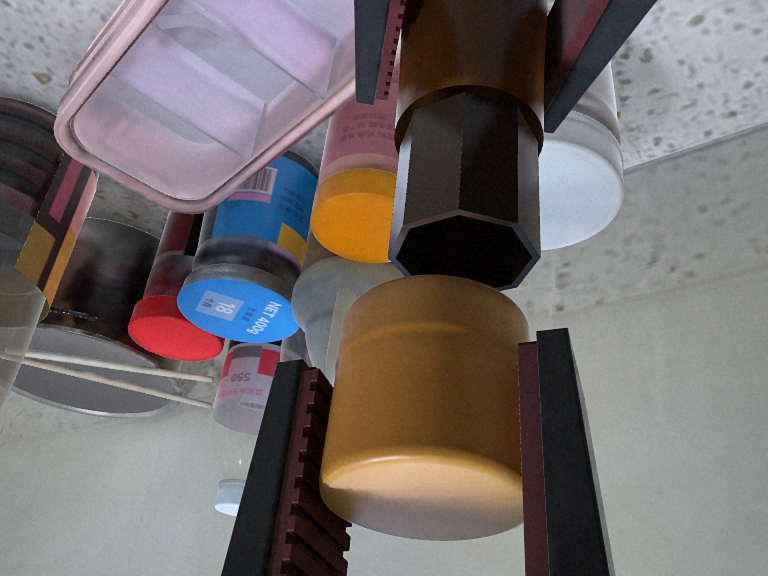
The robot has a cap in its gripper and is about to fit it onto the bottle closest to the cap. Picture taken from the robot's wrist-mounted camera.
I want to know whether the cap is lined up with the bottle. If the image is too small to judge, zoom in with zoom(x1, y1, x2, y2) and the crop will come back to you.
zoom(230, 130, 670, 570)
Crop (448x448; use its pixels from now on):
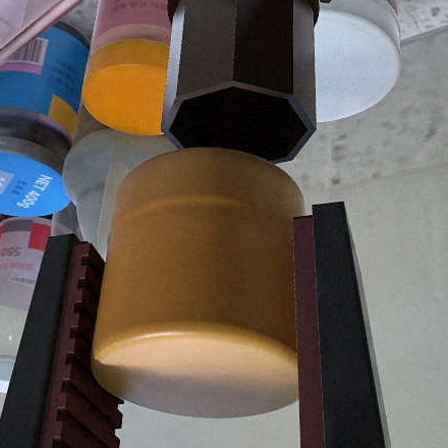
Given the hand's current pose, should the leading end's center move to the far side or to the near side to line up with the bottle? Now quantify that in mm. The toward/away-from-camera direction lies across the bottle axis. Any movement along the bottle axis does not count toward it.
1.8 mm to the near side
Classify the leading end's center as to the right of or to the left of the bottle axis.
left
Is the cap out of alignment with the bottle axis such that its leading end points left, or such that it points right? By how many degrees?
1° left
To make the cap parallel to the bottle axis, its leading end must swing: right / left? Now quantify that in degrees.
1° right
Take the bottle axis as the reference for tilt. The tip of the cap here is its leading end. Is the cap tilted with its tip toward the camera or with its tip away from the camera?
It's tilted 5° with its tip away from the camera.
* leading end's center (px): x=209, y=205
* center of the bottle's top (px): x=237, y=130
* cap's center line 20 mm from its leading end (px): x=204, y=308
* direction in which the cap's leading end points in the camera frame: [0.08, -0.79, 0.61]
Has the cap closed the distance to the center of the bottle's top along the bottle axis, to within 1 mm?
no
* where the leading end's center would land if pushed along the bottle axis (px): x=213, y=135
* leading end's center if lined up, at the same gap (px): x=233, y=201
